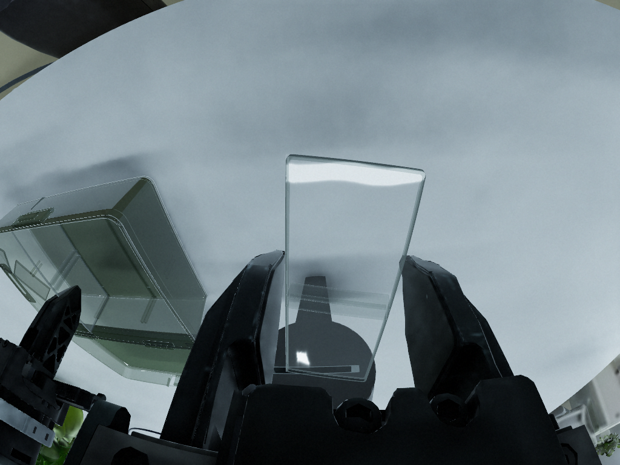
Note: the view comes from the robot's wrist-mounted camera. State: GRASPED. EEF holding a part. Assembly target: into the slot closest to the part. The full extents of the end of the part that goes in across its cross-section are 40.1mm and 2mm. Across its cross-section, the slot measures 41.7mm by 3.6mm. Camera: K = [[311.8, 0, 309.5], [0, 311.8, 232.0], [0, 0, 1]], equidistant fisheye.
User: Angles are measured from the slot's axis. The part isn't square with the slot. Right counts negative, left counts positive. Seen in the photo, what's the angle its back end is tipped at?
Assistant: -10°
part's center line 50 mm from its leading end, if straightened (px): [315, 321]

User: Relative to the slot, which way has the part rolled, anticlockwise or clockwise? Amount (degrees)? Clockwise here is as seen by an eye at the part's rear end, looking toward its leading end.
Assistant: clockwise, 6 degrees

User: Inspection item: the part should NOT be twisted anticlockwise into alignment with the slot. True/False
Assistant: False

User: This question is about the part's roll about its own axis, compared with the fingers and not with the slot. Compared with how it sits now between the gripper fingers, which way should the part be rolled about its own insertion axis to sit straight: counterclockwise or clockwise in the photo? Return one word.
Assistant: counterclockwise

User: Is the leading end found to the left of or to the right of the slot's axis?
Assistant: right

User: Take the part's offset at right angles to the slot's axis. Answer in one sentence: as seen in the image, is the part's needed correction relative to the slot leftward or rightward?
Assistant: Its needed correction is leftward.
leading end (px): [325, 376]

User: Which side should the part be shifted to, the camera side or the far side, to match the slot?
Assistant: The far side, 7.7 mm.

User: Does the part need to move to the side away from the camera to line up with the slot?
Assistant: Yes
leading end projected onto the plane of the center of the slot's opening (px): [326, 380]
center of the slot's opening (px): [311, 370]

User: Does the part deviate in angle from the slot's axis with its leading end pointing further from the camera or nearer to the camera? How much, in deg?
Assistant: nearer, 5 degrees

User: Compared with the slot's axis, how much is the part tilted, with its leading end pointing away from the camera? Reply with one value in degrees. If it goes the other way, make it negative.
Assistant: -5
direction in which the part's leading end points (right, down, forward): [-0.05, 0.84, 0.54]
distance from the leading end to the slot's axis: 10.1 mm
